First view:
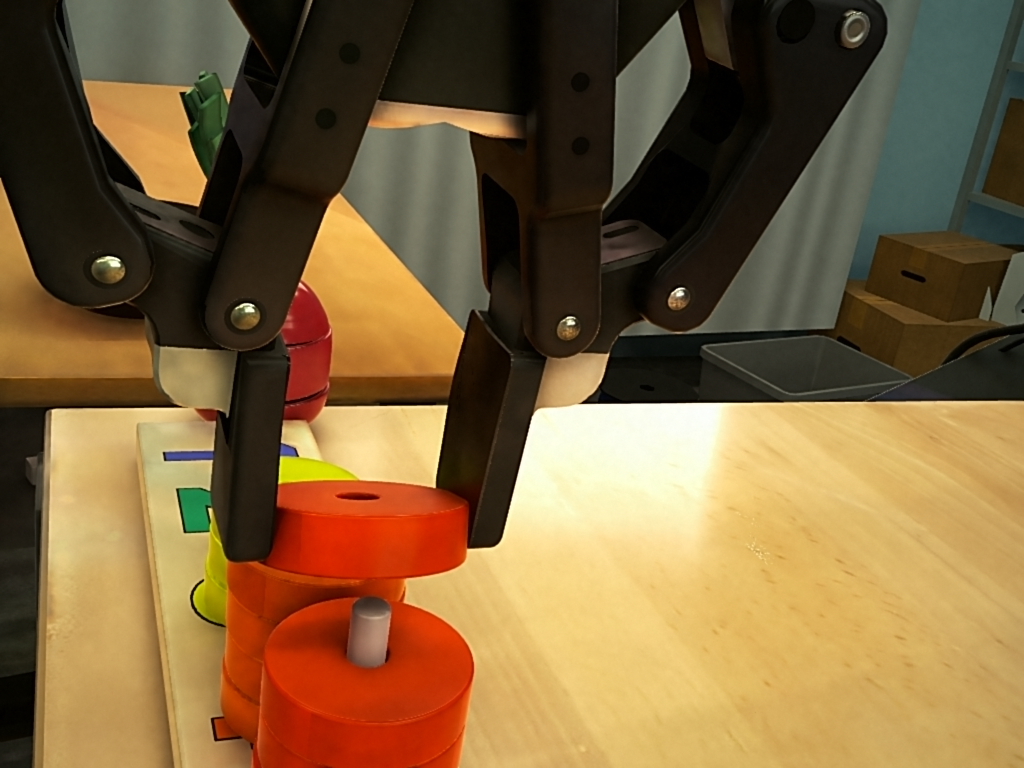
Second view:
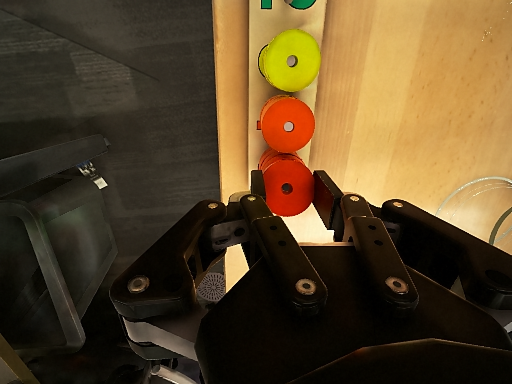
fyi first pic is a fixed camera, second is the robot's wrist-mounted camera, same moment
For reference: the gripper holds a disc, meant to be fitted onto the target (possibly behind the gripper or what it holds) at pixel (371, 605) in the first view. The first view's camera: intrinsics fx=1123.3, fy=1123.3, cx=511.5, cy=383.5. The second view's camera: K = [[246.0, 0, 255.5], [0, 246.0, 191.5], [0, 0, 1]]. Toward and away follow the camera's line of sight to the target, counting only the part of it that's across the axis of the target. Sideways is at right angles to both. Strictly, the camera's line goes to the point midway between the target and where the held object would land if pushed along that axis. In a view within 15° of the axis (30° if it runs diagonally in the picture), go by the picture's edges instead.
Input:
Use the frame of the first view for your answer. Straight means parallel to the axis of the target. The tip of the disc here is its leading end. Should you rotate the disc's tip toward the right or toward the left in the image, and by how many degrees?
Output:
Toward the left, 3.5°
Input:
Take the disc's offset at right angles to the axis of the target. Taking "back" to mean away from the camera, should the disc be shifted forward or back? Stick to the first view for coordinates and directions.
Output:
forward
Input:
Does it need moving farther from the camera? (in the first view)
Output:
No.
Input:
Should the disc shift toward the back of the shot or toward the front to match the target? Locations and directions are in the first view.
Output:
Toward the front
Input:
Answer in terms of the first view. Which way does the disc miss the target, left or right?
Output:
left
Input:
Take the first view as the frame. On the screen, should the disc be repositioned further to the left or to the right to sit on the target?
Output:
It should be repositioned further to the right.
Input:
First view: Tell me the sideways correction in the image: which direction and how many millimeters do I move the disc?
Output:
Right, 3.2 mm
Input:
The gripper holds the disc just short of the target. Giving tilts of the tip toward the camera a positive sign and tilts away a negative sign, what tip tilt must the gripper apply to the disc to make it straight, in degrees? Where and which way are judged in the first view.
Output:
-18.5°
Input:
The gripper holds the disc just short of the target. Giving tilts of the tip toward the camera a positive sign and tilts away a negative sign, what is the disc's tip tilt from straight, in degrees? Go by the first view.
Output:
+18.5°
